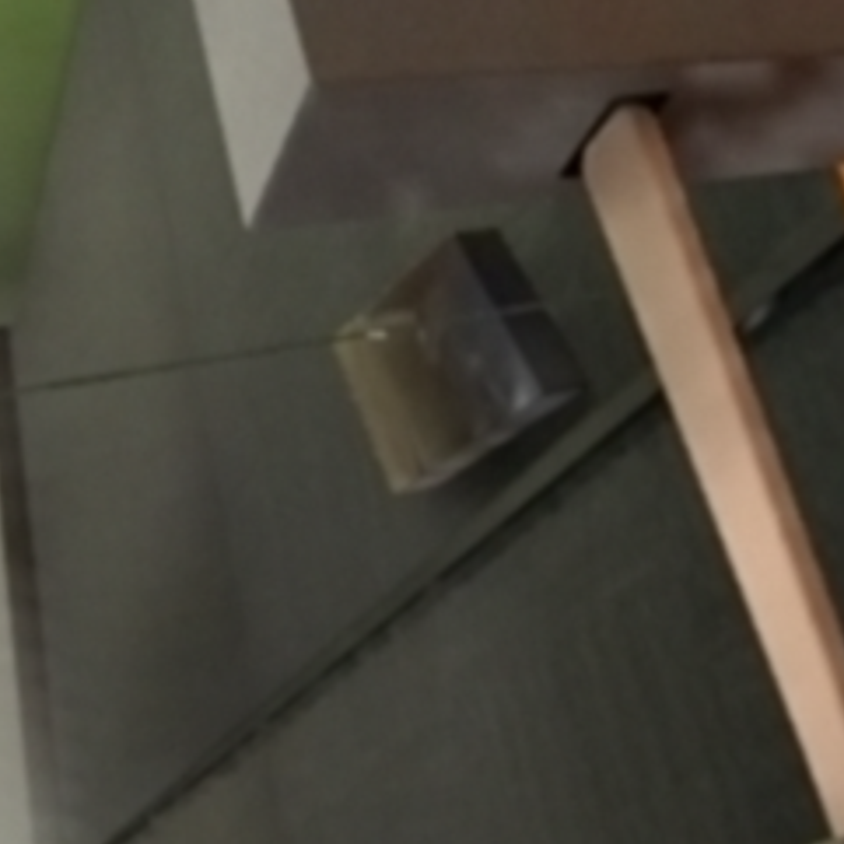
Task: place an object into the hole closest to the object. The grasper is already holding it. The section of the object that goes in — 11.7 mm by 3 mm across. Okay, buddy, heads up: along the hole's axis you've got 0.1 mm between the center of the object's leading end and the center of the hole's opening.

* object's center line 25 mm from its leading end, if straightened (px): (700, 348)
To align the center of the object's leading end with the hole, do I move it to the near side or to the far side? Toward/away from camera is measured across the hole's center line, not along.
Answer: far side
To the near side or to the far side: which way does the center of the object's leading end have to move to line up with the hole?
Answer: far side
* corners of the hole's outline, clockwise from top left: (614, 95), (675, 91), (612, 173), (554, 179)
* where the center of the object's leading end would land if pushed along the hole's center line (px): (610, 124)
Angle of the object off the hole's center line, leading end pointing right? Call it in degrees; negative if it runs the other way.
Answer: +1
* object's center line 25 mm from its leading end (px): (694, 350)
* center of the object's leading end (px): (610, 126)
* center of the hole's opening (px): (613, 136)
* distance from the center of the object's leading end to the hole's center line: 3 mm
